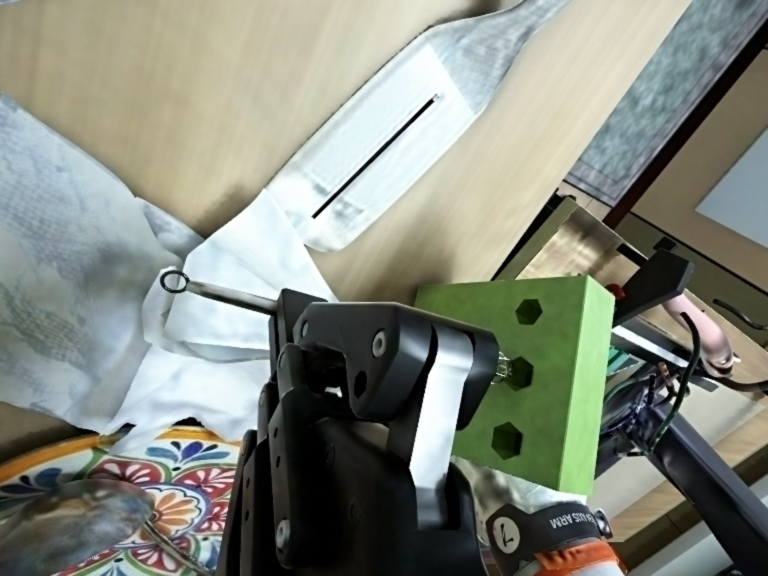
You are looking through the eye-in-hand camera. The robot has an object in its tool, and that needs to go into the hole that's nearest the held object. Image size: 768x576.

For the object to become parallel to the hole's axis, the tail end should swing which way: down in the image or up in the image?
Up
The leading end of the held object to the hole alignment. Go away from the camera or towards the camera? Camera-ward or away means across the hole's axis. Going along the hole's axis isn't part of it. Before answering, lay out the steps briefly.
Leading end at [509, 370], hole at [517, 373]
Gap along the axis ≈ 2.6 mm
Pushed straight in, it lands at [512, 371]
Its miss has a component of 5.7 px away from the camera
Scale that way ≈ 1.61 px/mm
Offset = 5.7 / 1.61 = 3.5 mm
So: Towards
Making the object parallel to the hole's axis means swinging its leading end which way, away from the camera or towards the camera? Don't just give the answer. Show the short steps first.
Leading end at [509, 370]
50 mm back along its center line: [436, 351]
If it were straight, that would be at [451, 345]
The difference has a component of 13.3 px away from the camera
At about 1.51 px/mm, that's 13.3 / 1.51 = 8.8 mm
Its tail end leans asin(8.8 / 50) = 10° that way, so its leading end points towards the camera
So: Away
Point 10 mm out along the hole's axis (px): [507, 369]
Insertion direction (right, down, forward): [0.73, 0.35, 0.58]
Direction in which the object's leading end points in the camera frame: [0.86, 0.28, 0.43]
